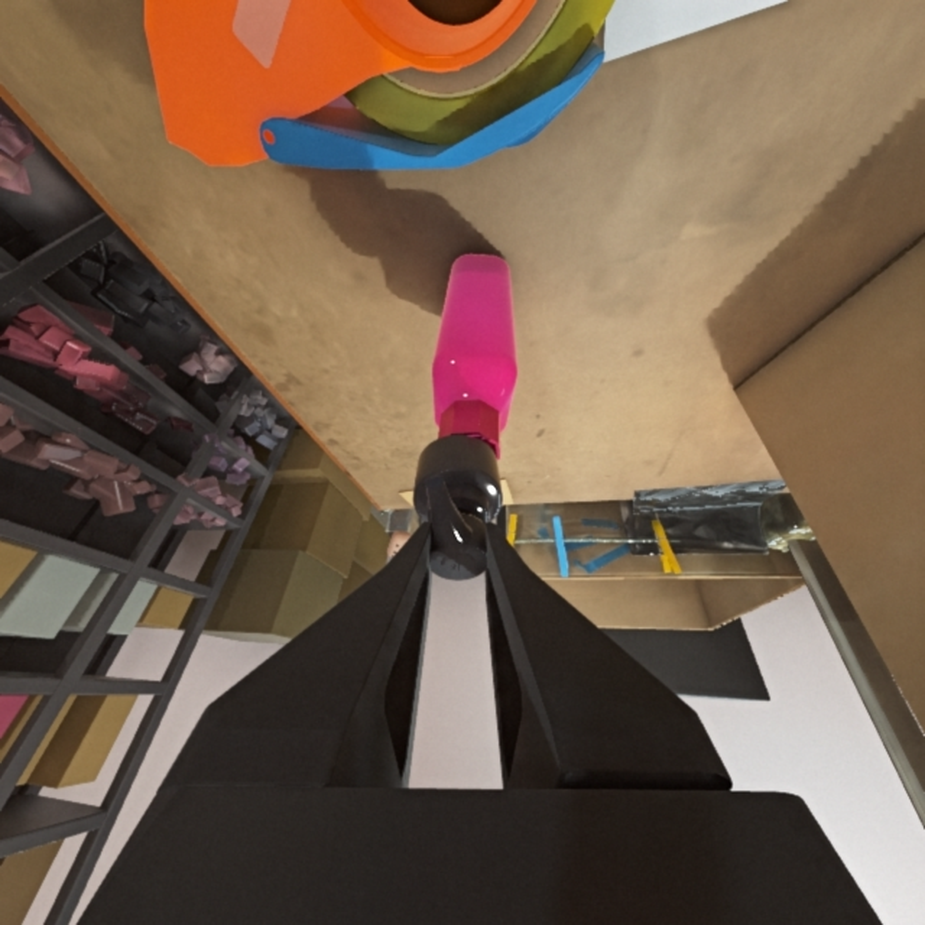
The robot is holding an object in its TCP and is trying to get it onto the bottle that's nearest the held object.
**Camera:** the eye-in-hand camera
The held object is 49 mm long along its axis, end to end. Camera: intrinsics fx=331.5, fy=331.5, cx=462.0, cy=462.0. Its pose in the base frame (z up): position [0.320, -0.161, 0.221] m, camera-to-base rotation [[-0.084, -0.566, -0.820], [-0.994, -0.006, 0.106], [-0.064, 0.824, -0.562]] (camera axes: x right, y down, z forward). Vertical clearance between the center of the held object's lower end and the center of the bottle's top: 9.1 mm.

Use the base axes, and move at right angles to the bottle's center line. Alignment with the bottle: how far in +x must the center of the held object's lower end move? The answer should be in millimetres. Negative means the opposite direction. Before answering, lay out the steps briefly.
Move right ≈ 4.6 mm, along [-0.12, -0.99, 0.00]
Move away from the camera ≈ -0.1 mm, along [-0.99, 0.12, 0.00]
x: 4.6 × -0.12 + -0.1 × -0.99 = -0.5 mm
Final answer: -0.5
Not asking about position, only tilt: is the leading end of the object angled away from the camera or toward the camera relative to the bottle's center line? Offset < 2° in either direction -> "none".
Away
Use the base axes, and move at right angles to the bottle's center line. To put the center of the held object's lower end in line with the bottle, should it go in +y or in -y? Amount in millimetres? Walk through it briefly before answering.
Move right ≈ 4.6 mm, along [-0.12, -0.99, 0.00]
Move away from the camera ≈ -0.1 mm, along [-0.99, 0.12, 0.00]
y: 4.6 × -0.99 + -0.1 × 0.12 = -4.6 mm
Final answer: -y, 4.6 mm
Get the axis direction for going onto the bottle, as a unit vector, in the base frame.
[0.00, 0.00, -1.00]
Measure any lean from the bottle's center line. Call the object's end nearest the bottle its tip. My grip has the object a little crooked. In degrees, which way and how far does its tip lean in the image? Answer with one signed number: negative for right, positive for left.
4°
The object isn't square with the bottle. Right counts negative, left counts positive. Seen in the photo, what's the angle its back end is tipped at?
-4°
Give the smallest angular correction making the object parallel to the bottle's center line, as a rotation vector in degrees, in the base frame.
[-6, -18, 0]
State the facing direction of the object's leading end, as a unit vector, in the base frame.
[-0.31, 0.10, -0.94]
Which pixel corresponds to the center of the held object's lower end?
(457, 468)
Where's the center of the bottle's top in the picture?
(469, 452)
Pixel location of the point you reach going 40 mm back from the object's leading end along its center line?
(458, 540)
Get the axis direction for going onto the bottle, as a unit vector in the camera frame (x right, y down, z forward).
[0.06, -0.82, 0.56]
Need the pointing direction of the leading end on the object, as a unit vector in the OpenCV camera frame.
[-0.02, -0.60, 0.80]
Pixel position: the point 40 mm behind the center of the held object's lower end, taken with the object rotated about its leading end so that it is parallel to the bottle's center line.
(449, 558)
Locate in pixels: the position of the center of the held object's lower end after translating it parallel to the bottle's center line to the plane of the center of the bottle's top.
(459, 451)
